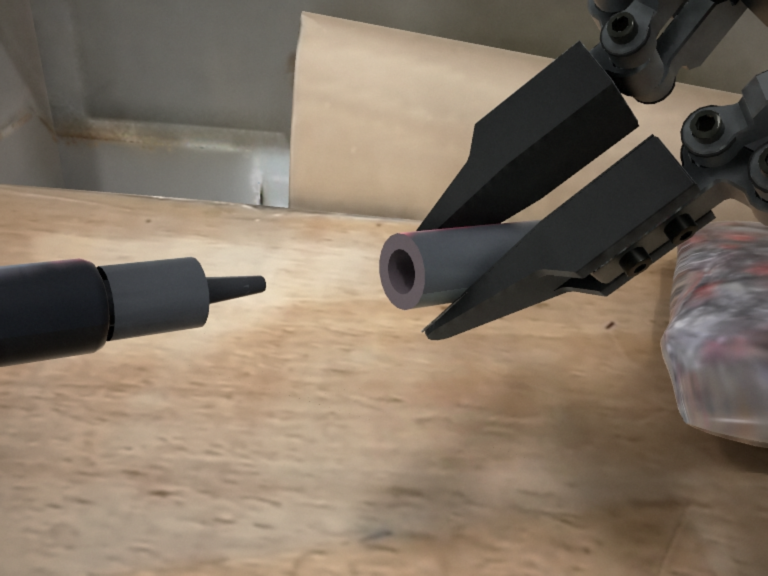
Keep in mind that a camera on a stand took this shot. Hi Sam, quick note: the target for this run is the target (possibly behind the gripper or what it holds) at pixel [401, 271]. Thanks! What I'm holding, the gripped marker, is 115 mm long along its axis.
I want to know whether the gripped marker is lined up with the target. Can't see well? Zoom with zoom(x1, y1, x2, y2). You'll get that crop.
zoom(70, 40, 540, 510)
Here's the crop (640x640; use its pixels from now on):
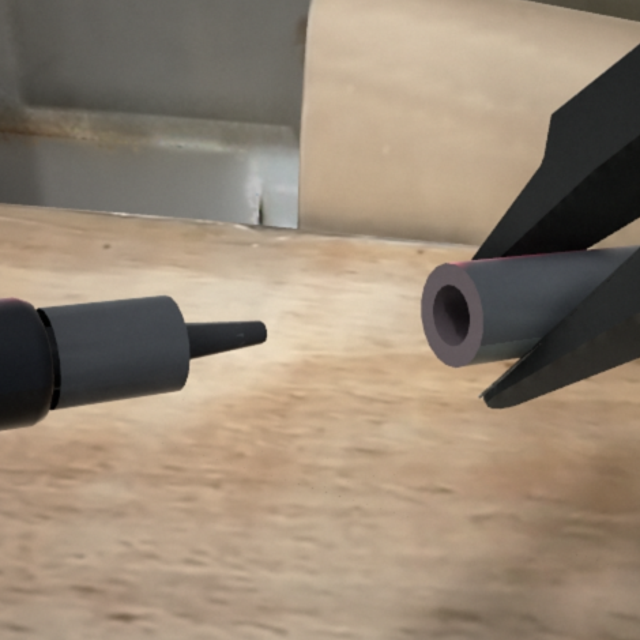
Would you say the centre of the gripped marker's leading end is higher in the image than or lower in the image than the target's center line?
higher
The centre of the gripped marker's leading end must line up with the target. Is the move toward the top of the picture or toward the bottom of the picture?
down
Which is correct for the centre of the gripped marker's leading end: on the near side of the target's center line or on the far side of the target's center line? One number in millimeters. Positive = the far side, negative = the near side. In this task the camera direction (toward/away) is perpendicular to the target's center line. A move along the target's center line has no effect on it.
-5
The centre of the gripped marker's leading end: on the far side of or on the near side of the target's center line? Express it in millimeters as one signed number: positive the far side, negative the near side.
-5
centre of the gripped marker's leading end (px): (263,331)
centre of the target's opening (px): (451,315)
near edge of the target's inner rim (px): (469,313)
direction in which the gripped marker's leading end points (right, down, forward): [0.82, -0.12, 0.56]
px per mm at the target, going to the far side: 4.0
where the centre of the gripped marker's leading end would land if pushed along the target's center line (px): (468,306)
